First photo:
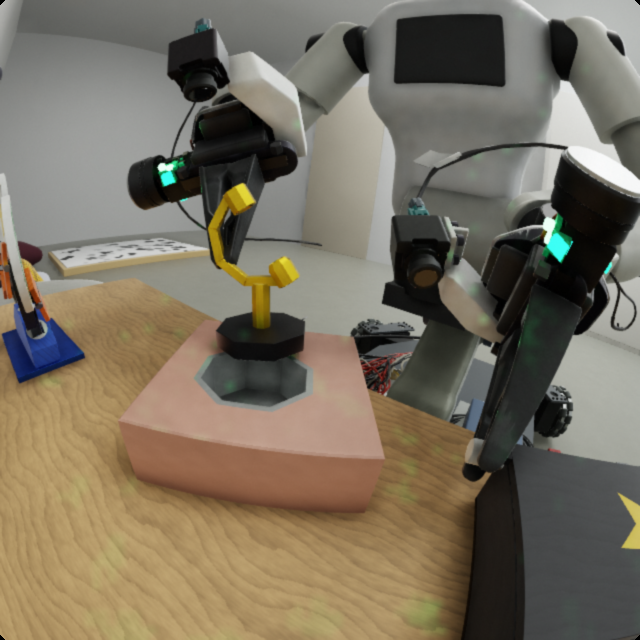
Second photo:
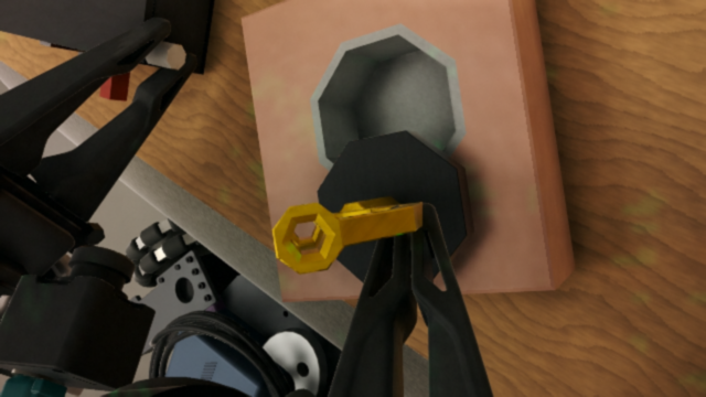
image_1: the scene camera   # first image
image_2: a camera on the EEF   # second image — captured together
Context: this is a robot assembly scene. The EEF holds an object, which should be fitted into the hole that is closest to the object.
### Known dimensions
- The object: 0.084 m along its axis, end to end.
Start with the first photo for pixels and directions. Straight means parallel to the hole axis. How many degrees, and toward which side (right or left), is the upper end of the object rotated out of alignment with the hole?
5° to the left

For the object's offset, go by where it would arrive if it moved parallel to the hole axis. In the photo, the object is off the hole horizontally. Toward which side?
The right side

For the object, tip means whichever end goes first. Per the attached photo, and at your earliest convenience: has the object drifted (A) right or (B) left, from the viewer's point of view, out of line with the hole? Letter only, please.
A

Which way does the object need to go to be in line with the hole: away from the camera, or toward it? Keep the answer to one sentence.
It needs to go toward the camera.

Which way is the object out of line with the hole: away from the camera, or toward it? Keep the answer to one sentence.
It is out of line away from the camera.

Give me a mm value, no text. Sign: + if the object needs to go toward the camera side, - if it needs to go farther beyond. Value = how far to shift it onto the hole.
30.5
